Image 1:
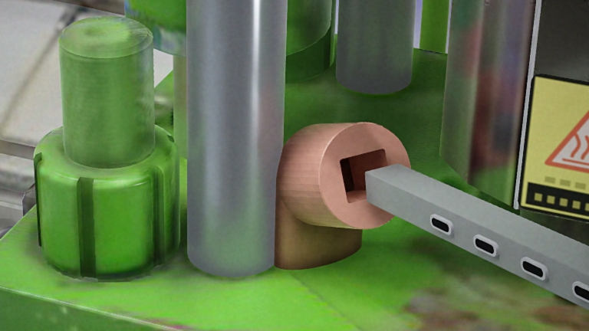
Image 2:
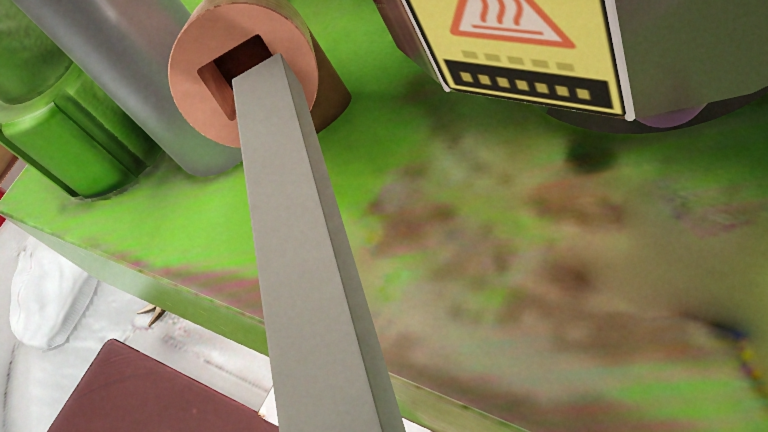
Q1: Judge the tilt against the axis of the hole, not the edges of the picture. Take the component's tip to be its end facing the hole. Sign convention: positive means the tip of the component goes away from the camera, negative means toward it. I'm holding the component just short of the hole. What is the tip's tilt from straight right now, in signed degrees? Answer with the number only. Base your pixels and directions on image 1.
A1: -2
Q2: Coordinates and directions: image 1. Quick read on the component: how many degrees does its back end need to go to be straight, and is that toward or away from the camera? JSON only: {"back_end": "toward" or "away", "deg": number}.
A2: {"back_end": "toward", "deg": 2}
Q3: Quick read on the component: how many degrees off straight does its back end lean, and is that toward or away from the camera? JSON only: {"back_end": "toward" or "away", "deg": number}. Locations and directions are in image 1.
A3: {"back_end": "away", "deg": 2}
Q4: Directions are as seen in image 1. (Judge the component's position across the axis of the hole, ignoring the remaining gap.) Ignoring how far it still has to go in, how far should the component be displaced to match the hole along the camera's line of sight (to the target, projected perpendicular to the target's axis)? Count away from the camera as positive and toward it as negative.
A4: -5.7 mm
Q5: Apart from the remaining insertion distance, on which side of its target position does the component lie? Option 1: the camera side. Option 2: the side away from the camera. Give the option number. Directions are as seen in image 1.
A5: 2
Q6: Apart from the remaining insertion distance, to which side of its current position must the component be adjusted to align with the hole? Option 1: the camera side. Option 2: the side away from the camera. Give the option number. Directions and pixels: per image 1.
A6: 1
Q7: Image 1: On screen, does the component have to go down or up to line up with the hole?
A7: Up
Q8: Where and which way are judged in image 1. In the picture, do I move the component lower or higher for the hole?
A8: Move it higher in the picture.
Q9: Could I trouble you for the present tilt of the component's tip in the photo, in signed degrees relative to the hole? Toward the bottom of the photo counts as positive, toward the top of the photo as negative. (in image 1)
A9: -13°
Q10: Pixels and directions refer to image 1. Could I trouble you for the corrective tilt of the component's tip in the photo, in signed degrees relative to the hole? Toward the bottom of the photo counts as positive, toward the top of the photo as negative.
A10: +13°
